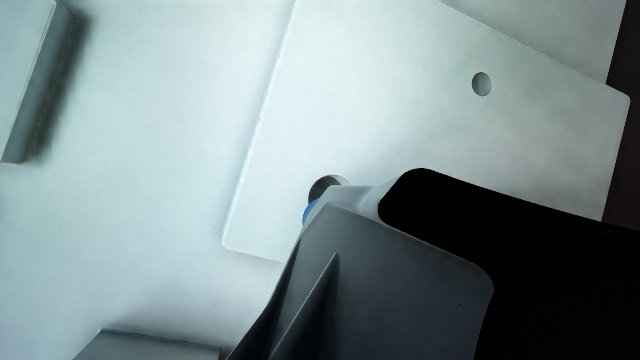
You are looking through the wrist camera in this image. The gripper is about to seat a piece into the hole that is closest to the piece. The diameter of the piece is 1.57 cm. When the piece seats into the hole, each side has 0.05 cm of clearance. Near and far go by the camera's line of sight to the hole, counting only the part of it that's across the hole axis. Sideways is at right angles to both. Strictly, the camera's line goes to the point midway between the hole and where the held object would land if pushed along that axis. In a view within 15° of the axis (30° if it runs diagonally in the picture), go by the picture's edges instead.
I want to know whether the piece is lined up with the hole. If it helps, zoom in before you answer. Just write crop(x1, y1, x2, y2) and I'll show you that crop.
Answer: crop(250, 170, 420, 340)
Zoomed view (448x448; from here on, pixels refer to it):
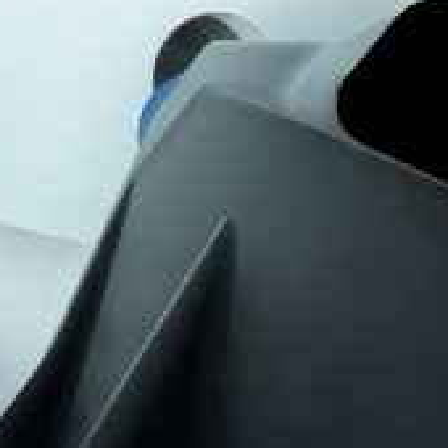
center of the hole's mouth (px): [218, 78]
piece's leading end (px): [198, 133]
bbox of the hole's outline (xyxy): [153, 12, 280, 143]
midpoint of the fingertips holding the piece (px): [269, 112]
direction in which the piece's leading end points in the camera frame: [-0.25, 0.05, 0.97]
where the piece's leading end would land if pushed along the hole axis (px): [196, 131]
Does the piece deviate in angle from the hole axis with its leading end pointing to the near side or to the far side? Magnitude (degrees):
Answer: 0°
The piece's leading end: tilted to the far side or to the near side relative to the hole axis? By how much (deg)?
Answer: 0°
